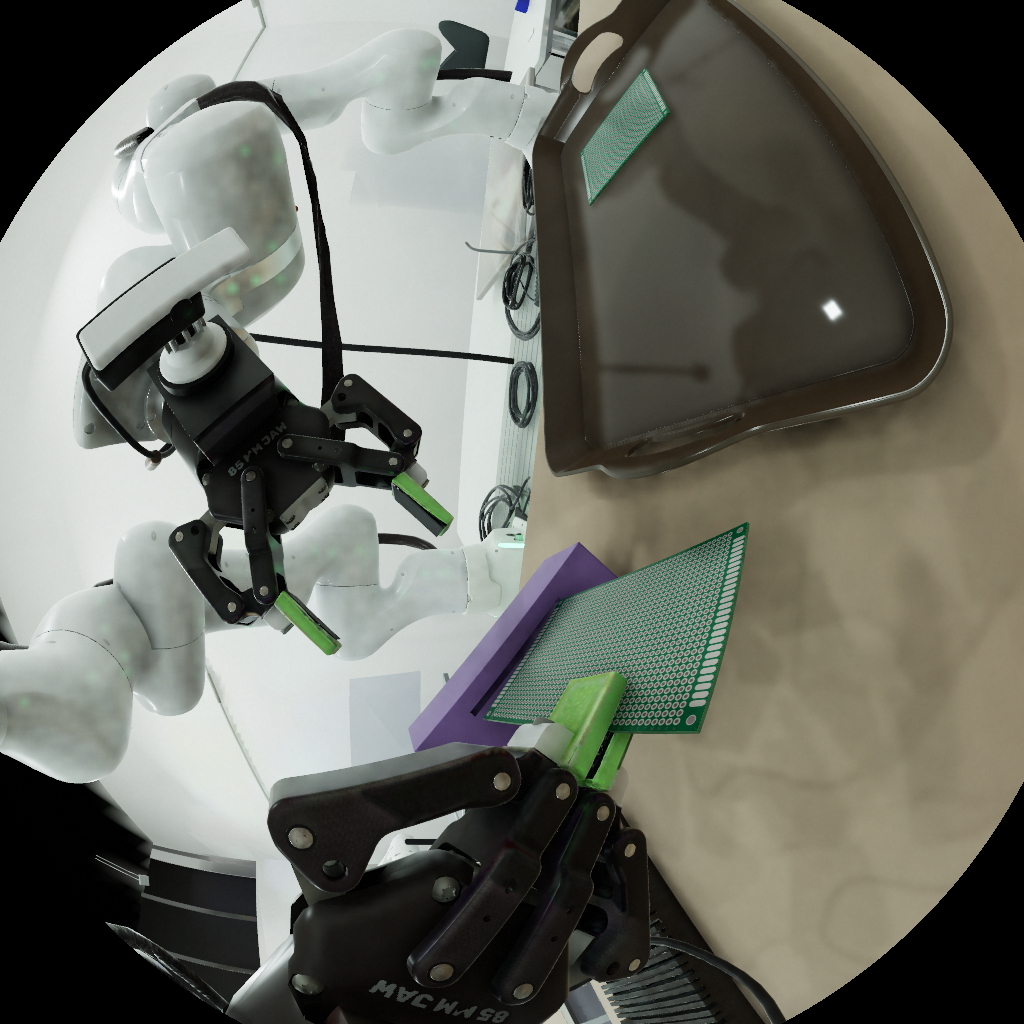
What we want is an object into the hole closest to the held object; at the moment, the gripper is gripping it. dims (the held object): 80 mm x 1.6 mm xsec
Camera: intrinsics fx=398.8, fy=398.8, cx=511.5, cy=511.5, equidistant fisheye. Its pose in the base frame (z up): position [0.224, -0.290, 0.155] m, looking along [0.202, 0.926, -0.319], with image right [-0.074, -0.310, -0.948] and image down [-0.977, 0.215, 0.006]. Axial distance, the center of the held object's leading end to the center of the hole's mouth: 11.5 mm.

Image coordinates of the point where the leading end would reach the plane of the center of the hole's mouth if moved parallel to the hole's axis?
x=518, y=655
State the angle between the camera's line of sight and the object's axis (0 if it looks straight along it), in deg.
31°
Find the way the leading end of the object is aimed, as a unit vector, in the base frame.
[-0.18, 0.96, 0.21]
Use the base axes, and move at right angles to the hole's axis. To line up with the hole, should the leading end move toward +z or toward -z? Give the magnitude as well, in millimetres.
-z, 0.1 mm
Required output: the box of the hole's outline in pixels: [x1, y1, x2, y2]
[469, 596, 563, 716]
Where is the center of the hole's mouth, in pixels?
x=518, y=655
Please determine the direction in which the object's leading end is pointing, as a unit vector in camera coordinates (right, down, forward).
[-0.48, 0.39, 0.79]
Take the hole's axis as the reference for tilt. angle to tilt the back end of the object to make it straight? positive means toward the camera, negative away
+11°
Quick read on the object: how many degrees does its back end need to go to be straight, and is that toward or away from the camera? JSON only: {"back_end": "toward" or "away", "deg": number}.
{"back_end": "toward", "deg": 11}
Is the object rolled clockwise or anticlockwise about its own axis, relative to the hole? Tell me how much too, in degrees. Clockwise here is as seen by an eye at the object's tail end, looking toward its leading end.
0°
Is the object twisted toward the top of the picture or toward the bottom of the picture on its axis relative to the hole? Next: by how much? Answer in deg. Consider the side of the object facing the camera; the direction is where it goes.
0°
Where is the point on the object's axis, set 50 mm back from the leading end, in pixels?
x=587, y=645
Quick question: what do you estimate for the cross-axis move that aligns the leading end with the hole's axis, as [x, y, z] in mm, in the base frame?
[0.0, 0.0, -0.1]
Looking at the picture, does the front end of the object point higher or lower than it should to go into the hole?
lower
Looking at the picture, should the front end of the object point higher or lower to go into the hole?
higher
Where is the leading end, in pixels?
x=525, y=656
